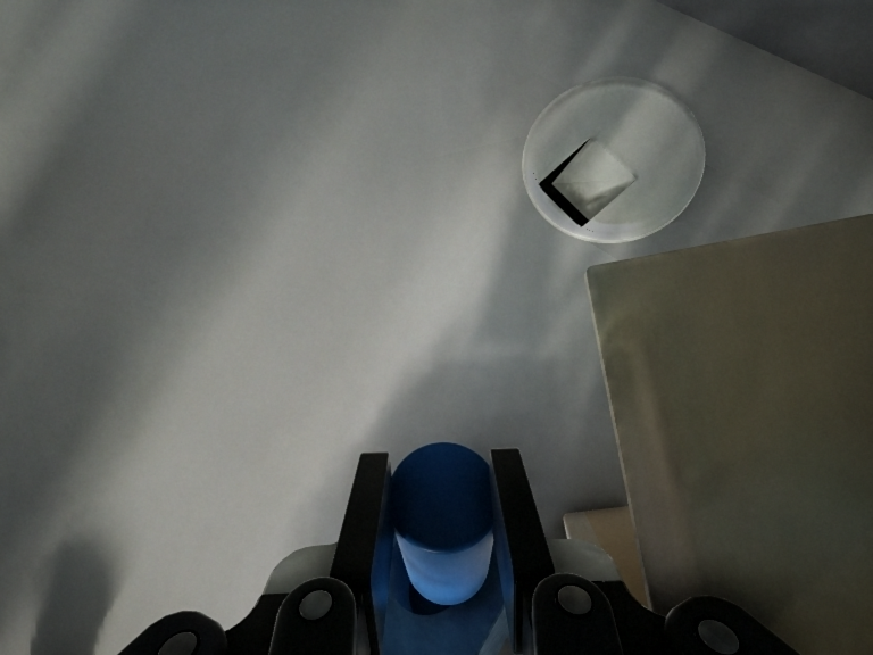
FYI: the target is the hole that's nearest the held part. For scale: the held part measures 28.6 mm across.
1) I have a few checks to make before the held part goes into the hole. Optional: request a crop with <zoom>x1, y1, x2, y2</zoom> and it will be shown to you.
<zoom>340, 405, 590, 655</zoom>
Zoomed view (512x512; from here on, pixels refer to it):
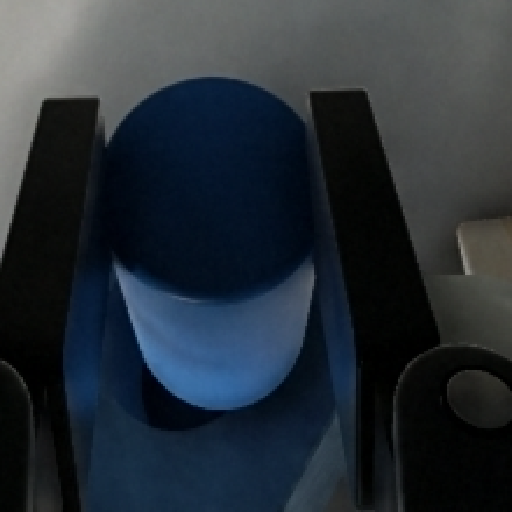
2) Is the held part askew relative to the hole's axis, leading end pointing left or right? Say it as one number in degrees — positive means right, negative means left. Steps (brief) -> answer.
Leading end at [220, 314]
50 mm back along its center line: [213, 201]
If it were straight, that would be at [157, 204]
The difference has a component of 55.0 px right
At about 7.62 px/mm, that's 55.0 / 7.62 = 7.2 mm
Its rear end leans asin(7.2 / 50) = 8° that way, so its leading end points left
Answer: -8
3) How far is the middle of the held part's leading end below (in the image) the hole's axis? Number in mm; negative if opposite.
-1.3
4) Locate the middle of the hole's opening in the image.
[178, 331]
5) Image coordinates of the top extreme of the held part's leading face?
[219, 227]
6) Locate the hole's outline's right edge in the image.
[263, 327]
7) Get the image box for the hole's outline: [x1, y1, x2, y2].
[96, 244, 262, 429]
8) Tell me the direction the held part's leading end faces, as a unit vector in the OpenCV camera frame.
[0.04, 0.67, 0.74]
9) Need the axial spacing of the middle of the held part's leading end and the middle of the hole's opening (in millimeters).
4.2
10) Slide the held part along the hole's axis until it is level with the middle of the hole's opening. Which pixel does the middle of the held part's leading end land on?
[224, 320]
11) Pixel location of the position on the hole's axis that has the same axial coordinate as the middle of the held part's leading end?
[174, 324]
